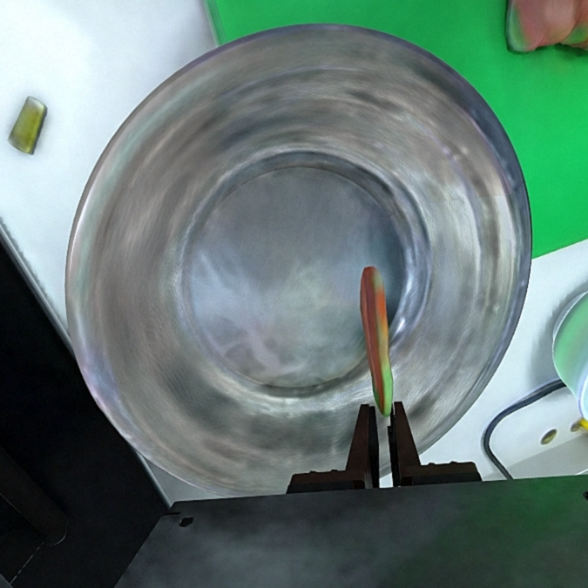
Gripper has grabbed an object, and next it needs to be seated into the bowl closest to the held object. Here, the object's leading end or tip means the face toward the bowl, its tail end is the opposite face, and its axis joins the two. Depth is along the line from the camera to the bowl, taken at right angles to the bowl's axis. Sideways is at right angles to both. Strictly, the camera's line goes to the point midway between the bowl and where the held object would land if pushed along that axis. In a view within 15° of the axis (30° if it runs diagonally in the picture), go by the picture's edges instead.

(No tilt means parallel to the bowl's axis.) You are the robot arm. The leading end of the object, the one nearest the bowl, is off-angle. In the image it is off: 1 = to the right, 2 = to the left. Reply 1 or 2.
1
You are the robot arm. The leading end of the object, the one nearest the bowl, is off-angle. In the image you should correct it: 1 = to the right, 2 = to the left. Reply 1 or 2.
2
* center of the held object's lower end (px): [368, 338]
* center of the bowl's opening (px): [347, 343]
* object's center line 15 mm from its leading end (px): [377, 355]
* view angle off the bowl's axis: 35°
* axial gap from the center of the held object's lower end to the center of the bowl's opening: 5 mm
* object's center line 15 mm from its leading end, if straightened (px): [382, 352]
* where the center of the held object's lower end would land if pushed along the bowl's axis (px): [364, 333]
